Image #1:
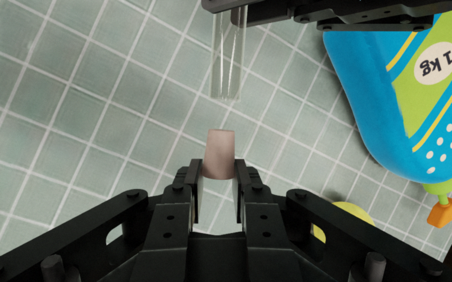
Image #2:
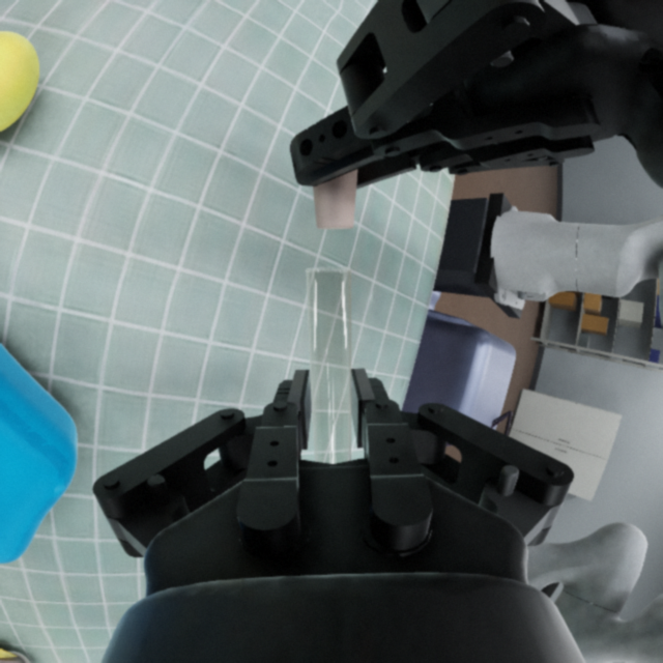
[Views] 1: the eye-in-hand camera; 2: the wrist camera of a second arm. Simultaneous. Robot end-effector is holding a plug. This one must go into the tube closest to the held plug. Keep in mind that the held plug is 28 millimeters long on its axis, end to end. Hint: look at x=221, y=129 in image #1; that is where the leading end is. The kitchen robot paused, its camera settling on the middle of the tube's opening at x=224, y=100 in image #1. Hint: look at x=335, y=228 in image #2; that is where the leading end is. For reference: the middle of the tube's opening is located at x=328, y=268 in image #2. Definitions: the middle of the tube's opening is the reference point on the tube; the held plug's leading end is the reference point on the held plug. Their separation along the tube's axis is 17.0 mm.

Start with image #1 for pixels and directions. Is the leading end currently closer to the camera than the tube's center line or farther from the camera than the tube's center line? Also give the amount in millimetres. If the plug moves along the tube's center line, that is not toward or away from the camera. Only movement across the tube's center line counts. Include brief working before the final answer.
Image #1: leading end at x=221, y=129, tube at x=224, y=100
Image #2: leading end at x=335, y=228, tube at x=328, y=268
Let g be the gap along the axis, d the offset away from image #1's camera, and s the offset to the right in image #1
s ≈ -0.3 mm
In image #1 it looks 16.8 mm out along the axis: 1.0 g + 0.05 d = 16.8
In image #2 it looks 3.1 mm across the axis (right is positive): -0.77 d - 0.63 s = 3.1
Solving: g = 17.0 mm, d = -3.8 mm
Answer: 3.8 mm closer
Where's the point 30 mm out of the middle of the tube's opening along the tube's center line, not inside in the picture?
x=220, y=150
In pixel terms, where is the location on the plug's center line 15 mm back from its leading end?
x=219, y=155
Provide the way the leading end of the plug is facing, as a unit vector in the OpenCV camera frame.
[0.08, -0.99, -0.09]
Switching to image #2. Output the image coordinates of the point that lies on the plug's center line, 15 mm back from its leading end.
x=334, y=193
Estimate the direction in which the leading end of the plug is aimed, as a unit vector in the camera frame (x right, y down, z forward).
[0.01, 0.97, 0.24]
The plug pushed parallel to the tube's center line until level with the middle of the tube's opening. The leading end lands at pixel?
x=335, y=268
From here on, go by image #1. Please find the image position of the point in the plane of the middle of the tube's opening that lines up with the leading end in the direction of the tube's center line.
x=223, y=100
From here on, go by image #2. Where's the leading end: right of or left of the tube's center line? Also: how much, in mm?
3.2 mm right
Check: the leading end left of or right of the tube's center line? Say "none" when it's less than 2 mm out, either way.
right
